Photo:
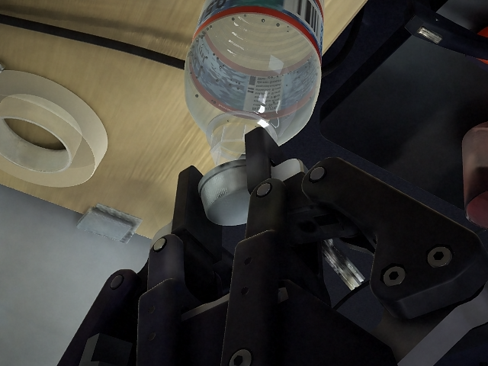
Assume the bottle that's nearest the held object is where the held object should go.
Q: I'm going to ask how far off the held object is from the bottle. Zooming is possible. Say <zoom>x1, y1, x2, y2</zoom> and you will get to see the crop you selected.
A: <zoom>170, 110, 300, 240</zoom>
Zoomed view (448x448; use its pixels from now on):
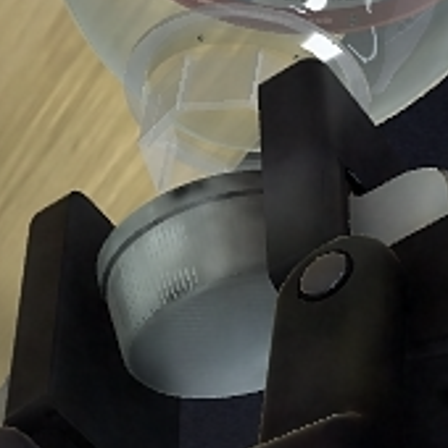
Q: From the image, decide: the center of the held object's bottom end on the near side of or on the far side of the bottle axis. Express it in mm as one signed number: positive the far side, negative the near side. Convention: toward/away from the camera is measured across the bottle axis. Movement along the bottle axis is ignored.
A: -5.2
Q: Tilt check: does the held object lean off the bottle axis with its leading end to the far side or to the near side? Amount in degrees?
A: Near side, 3°
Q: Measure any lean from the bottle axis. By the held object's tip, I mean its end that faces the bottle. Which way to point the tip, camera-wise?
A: Away from the camera.
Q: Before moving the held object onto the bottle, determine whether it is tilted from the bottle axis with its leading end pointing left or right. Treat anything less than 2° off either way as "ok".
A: Left
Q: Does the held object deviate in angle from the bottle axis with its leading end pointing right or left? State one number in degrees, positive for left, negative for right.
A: 22
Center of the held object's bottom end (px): [222, 246]
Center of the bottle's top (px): [233, 164]
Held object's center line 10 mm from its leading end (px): [244, 321]
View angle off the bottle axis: 50°
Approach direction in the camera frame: [0.13, -0.78, 0.61]
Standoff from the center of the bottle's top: 16.6 mm
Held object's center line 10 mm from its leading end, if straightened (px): [209, 317]
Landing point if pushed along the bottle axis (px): [242, 136]
